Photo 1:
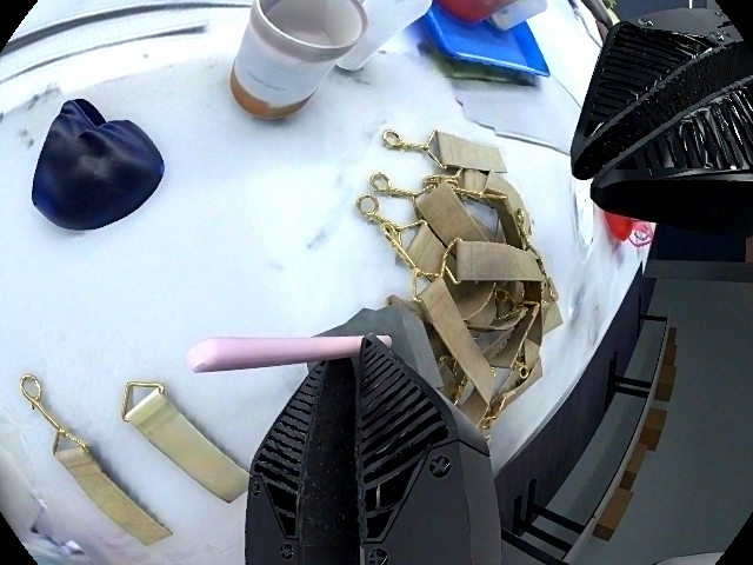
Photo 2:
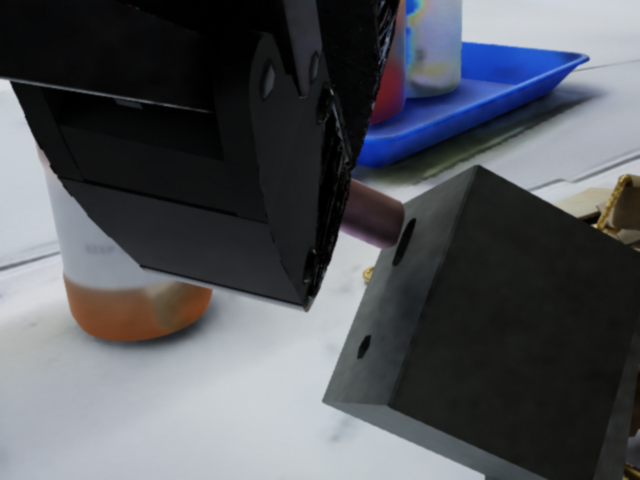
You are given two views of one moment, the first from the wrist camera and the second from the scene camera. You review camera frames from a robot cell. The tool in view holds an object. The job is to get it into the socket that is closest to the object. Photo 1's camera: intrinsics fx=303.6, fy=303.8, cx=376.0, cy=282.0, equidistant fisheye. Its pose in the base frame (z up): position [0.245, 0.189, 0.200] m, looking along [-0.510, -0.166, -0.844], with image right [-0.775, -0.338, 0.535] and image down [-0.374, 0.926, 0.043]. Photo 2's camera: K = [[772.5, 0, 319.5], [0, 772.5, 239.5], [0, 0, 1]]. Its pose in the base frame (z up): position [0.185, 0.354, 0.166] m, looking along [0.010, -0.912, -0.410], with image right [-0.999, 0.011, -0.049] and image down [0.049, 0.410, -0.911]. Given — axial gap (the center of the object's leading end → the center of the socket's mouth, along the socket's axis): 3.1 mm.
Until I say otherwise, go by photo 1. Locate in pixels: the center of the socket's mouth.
[379, 343]
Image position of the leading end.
[381, 344]
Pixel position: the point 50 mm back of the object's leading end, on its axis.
[308, 350]
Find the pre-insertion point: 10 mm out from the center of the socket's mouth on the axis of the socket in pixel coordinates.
[369, 340]
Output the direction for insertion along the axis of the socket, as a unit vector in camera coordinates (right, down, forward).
[0.38, 0.30, 0.88]
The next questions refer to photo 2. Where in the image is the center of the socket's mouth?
[404, 242]
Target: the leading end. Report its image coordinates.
[398, 228]
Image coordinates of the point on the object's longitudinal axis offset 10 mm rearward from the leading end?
[361, 211]
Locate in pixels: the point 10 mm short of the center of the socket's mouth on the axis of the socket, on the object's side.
[366, 223]
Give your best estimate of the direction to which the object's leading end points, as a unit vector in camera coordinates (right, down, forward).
[0.86, 0.37, 0.35]
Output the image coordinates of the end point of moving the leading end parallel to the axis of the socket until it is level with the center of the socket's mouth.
[409, 233]
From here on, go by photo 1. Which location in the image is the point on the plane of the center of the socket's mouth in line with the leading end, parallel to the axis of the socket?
[383, 345]
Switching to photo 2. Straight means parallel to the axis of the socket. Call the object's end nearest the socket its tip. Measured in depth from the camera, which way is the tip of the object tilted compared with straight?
Away from the camera
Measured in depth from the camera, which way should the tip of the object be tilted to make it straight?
Toward the camera
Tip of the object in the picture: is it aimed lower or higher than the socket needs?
higher
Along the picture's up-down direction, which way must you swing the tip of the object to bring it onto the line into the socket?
Downward
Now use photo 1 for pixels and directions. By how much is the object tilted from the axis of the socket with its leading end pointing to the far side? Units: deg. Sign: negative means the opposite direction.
0
